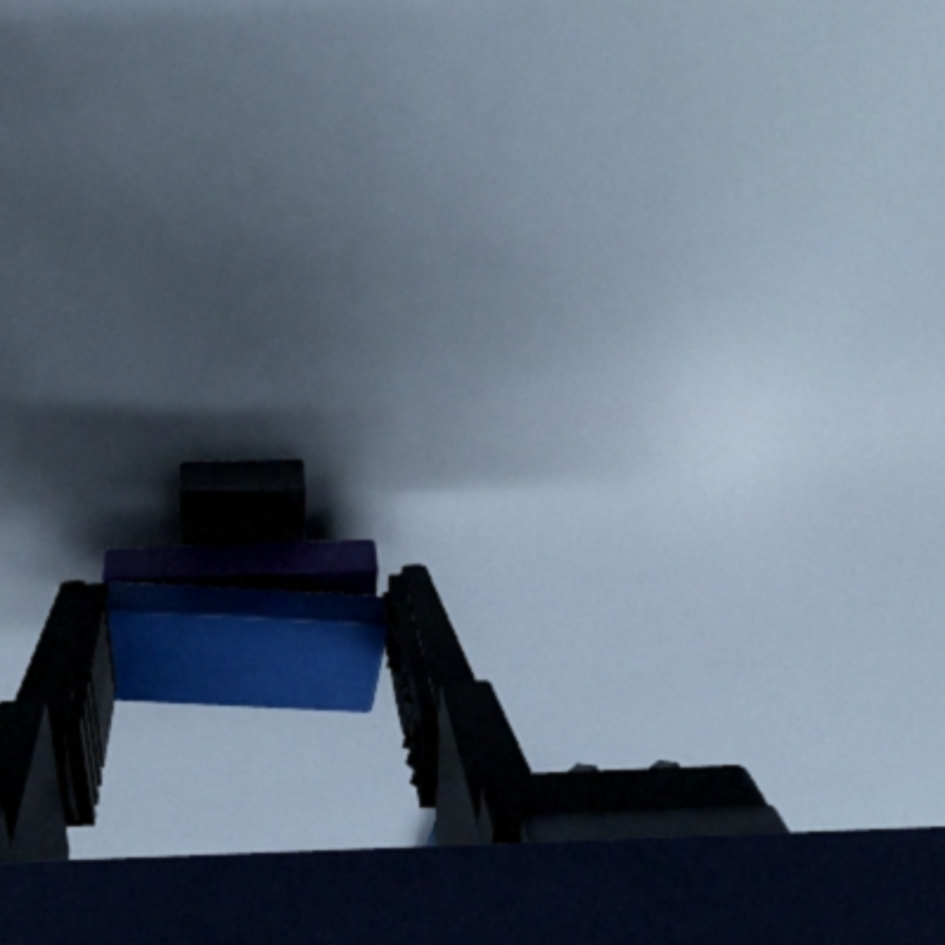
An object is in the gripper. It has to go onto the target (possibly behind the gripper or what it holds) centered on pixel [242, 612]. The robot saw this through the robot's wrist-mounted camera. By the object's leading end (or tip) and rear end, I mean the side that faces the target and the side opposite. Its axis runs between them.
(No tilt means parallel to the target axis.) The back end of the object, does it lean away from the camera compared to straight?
No
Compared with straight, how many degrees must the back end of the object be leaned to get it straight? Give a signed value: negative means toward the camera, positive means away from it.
+13°
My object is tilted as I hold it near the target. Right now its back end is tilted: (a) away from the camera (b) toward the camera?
b
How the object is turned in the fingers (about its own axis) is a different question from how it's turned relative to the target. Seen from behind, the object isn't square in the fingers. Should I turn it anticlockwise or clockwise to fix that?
anticlockwise
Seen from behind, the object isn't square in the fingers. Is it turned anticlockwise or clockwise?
clockwise
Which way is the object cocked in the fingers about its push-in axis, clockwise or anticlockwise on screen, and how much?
clockwise, 7°
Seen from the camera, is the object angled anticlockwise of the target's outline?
No
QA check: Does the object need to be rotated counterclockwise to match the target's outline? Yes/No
Yes
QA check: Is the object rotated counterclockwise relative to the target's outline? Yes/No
No
